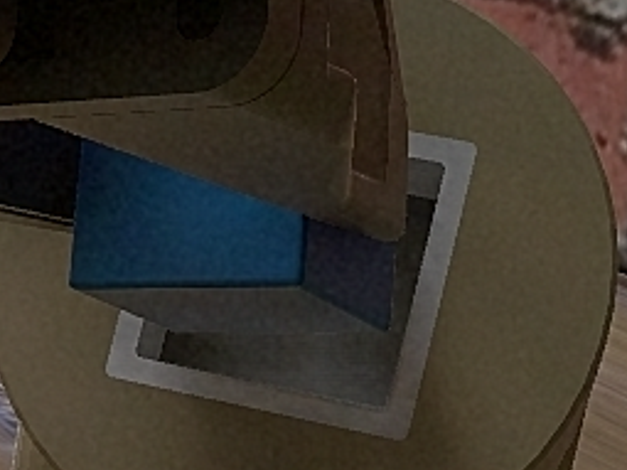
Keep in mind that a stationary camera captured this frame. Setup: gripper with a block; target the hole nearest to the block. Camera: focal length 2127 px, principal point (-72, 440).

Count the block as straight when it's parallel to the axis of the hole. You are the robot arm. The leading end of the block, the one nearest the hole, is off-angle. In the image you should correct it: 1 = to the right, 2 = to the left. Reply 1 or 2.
2
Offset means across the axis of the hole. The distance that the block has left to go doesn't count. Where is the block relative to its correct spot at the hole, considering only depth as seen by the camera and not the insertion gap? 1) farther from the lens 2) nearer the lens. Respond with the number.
1
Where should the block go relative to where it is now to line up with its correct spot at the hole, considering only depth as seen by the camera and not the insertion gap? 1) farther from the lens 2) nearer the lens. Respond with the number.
2
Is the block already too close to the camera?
No
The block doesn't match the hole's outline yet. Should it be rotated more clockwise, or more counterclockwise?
It should be rotated more clockwise.
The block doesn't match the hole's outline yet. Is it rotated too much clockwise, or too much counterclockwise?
It's rotated too much counterclockwise.
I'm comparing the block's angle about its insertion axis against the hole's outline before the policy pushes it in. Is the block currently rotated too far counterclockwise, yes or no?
Yes.
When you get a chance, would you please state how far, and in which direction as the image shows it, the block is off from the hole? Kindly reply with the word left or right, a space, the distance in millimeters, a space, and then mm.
right 1.2 mm
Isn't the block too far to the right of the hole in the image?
Yes
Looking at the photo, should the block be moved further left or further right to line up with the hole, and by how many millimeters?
Further left, 1.2 mm
